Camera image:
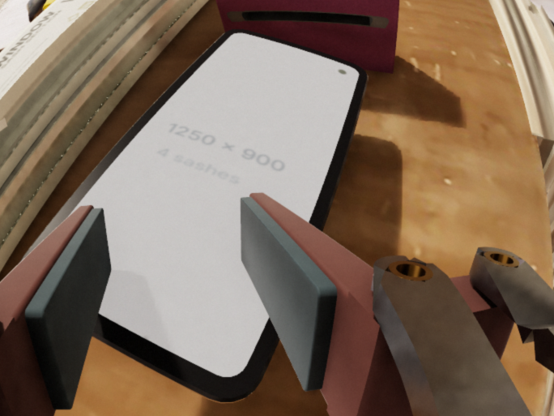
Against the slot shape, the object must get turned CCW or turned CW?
CCW
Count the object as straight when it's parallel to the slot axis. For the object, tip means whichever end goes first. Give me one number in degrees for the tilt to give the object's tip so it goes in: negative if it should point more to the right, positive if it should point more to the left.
+9°
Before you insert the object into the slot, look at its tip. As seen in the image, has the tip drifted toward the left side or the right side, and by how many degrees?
The right side, 9 degrees
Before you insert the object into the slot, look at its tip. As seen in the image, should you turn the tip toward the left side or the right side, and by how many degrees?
The left side, 9 degrees
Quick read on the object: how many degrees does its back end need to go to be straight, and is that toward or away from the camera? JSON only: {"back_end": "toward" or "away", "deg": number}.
{"back_end": "away", "deg": 9}
